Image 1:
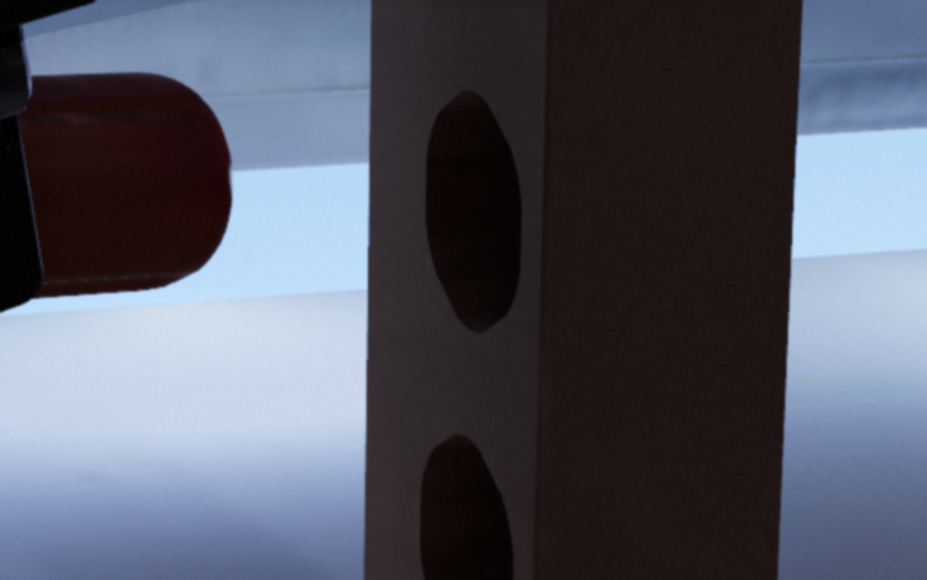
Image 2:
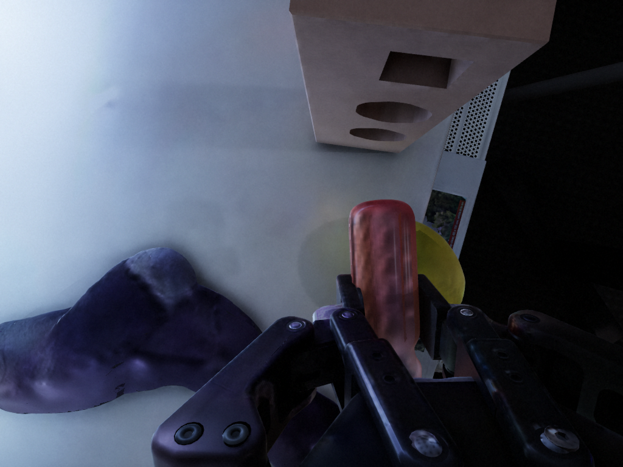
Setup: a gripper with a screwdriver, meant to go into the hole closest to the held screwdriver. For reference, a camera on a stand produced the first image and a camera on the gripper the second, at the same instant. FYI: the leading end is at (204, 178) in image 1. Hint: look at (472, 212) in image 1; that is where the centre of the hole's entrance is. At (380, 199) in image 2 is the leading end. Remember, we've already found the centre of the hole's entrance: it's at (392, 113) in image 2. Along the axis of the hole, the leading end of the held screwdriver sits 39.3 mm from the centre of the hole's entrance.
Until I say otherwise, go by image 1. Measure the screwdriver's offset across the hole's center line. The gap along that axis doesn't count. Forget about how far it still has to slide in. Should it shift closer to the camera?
No

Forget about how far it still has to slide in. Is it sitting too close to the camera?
Yes

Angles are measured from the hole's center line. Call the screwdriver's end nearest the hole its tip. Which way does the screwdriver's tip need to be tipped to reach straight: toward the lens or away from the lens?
Toward the lens, by 11.5°.
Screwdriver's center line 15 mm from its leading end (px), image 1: (107, 183)
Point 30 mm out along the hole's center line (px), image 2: (382, 180)
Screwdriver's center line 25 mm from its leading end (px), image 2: (382, 256)
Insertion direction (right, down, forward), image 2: [0.14, -0.99, -0.09]
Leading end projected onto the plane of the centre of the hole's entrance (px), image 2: (394, 108)
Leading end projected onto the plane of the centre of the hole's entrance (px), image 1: (471, 157)
